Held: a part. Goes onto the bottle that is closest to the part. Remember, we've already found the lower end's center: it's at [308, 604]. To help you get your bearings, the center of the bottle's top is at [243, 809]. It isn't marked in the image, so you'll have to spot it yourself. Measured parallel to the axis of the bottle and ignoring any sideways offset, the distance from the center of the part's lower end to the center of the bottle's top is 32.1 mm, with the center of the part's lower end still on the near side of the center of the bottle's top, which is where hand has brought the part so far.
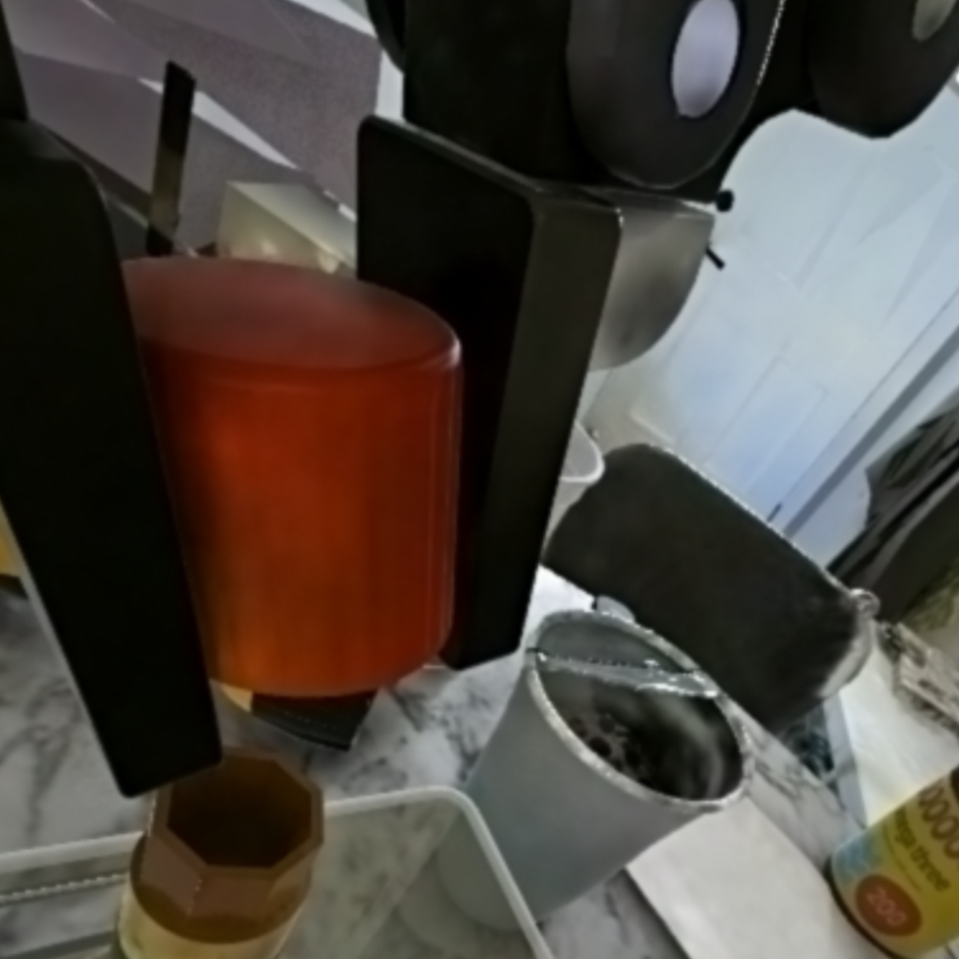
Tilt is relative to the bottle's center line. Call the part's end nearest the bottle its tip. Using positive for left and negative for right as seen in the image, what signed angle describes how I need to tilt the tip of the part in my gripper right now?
16.7°
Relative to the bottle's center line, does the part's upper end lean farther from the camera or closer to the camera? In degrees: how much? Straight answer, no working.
0.8° farther
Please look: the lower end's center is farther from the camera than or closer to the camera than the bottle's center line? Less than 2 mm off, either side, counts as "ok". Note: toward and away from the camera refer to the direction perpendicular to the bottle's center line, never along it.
ok
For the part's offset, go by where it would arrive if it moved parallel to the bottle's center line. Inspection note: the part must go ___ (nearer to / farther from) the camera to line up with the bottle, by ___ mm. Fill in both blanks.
Farther from, 1.5 mm
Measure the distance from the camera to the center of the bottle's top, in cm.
8.4 cm
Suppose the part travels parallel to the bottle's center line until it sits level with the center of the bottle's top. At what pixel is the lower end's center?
[234, 819]
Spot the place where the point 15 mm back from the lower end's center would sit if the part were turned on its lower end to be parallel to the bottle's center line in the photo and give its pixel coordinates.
[364, 441]
